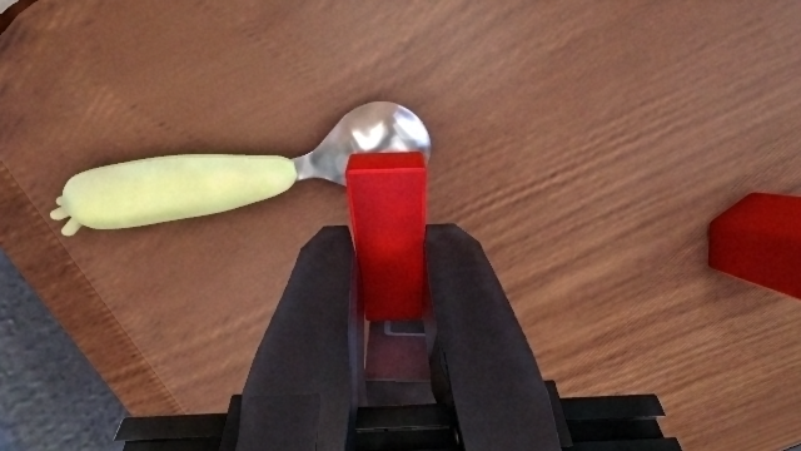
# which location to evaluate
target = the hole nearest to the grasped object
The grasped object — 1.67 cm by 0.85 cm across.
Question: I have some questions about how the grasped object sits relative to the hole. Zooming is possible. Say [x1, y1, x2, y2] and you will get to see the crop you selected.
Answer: [190, 120, 500, 430]
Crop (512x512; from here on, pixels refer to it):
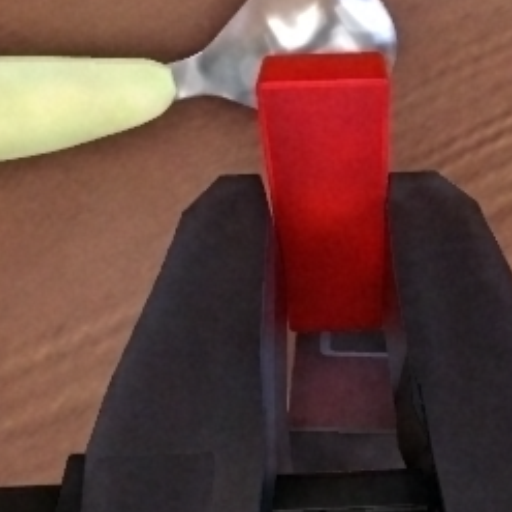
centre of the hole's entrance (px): (380, 329)
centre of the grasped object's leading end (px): (336, 313)
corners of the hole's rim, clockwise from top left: (330, 307), (427, 310), (436, 354), (329, 351)
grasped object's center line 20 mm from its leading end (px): (332, 233)
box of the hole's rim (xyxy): [329, 307, 436, 354]
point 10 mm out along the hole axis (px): (385, 289)
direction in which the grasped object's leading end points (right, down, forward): [0.02, 0.80, 0.60]
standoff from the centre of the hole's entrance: 3.7 mm
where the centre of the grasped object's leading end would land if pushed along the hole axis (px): (335, 328)

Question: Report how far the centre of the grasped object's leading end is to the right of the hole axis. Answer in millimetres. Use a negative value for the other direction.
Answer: -8.5

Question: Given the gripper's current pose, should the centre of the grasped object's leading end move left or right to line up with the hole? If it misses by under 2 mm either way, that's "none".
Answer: right

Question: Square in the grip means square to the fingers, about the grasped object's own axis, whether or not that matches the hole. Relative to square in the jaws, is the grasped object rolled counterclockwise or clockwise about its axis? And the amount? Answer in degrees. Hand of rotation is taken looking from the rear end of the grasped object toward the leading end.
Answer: 1 degree clockwise

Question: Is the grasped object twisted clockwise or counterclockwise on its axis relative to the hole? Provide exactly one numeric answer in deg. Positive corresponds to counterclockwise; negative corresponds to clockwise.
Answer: +1

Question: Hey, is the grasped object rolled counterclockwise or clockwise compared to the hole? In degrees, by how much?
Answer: 1 degree counterclockwise

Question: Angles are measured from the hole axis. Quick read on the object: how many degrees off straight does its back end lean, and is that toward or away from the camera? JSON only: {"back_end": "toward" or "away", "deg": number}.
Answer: {"back_end": "toward", "deg": 8}

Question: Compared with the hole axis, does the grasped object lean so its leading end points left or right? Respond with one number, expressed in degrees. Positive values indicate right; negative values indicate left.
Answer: +4

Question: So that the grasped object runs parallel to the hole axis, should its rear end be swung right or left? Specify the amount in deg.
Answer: 4 degrees right
